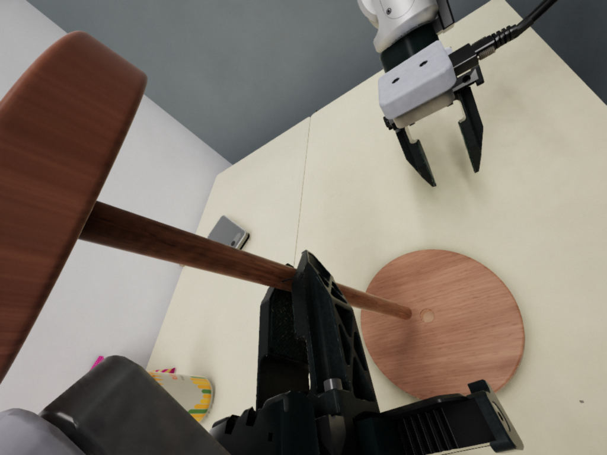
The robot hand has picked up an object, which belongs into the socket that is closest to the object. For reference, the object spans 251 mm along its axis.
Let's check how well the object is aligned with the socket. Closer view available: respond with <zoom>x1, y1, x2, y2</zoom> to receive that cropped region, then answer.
<zoom>370, 270, 470, 370</zoom>
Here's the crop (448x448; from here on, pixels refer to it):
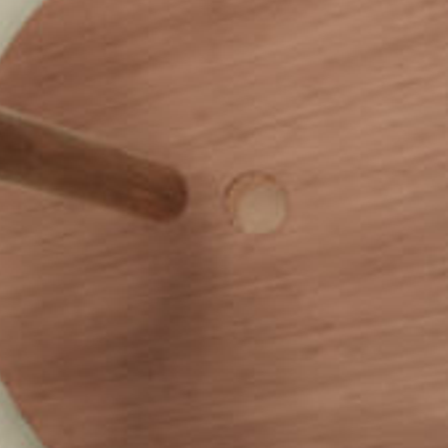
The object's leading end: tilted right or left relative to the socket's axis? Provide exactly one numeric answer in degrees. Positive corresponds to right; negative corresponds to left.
+5
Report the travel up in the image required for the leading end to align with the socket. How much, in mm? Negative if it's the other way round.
+4.4
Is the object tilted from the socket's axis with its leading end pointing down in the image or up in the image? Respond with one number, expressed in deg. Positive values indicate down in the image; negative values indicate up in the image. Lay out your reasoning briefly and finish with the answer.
Leading end at (159,192)
50 mm back along its center line: (47,159)
If it were straight, that would be at (61,121)
The difference has a component of 33.0 px down in the image
At about 5.73 px/mm, that's 33.0 / 5.73 = 5.8 mm
Its back end leans asin(5.8 / 50) = 7° that way, so its leading end points up in the image
So: -7
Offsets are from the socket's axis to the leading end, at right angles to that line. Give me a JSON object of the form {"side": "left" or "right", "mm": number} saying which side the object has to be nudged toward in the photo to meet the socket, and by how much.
{"side": "right", "mm": 10.1}
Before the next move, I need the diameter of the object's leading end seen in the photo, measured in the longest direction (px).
64 px
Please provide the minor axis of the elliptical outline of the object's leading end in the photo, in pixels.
57 px
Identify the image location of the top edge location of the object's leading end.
(151,162)
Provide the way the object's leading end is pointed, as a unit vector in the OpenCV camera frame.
[0.66, 0.34, 0.67]
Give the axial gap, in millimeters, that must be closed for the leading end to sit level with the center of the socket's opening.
35.7 mm
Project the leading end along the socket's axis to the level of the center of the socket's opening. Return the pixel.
(214,231)
